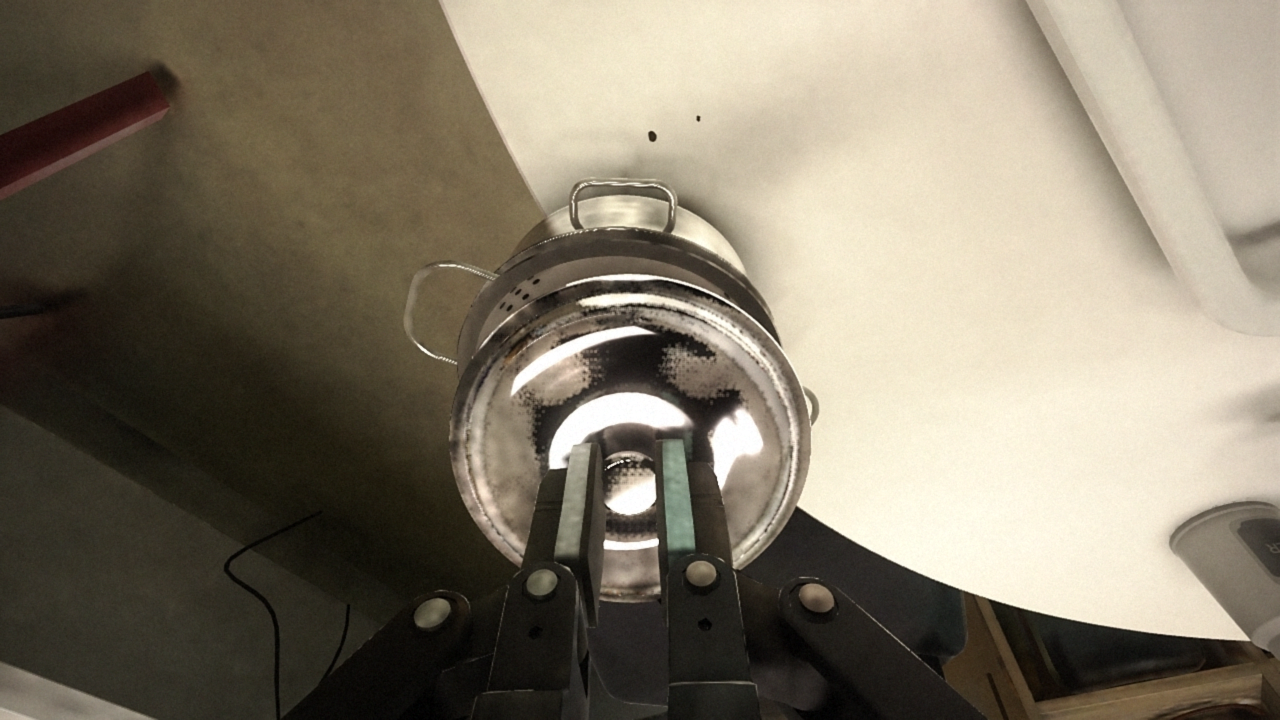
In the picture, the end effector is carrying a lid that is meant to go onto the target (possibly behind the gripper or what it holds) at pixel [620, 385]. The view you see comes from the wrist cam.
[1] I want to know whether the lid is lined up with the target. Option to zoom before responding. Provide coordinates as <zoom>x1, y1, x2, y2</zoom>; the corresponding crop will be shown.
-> <zoom>210, 40, 870, 700</zoom>
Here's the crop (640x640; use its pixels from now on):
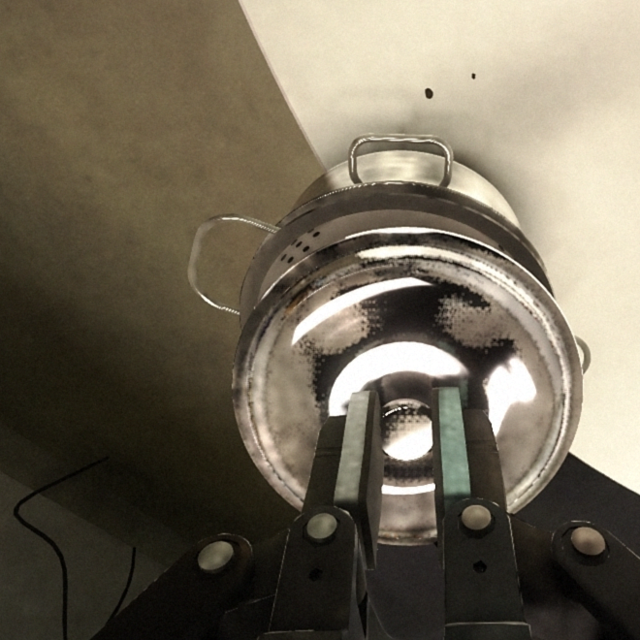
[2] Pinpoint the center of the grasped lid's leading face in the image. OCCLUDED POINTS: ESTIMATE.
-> (407, 399)
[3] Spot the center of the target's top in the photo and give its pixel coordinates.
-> (398, 335)
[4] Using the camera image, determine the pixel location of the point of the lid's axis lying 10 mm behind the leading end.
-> (406, 417)
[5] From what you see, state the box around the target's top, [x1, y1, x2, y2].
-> [237, 194, 558, 436]
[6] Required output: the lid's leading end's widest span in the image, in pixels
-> 350 px
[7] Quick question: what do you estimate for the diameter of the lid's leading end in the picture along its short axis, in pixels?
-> 314 px
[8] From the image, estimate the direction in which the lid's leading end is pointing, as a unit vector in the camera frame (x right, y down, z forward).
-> [0.01, -0.32, 0.95]
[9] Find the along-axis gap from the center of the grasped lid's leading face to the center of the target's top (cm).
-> 2.87 cm
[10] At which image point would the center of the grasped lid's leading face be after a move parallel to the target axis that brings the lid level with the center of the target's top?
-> (410, 331)
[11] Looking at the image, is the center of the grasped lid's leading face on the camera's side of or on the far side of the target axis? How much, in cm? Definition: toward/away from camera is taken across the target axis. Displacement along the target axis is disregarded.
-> camera's side, 0.19 cm
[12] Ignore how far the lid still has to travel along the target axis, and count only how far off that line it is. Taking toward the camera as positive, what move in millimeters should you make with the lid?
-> -1.9 mm
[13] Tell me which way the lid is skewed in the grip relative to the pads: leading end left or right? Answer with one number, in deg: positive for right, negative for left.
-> 0
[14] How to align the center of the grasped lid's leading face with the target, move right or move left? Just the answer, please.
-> left
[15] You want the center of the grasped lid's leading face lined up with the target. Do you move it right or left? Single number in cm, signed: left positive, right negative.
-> 0.40
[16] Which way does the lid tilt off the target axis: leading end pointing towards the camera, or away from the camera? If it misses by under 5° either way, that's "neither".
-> away
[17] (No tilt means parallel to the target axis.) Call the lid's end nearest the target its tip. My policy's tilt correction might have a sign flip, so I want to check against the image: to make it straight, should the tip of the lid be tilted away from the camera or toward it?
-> The tip should be tilted toward the camera.
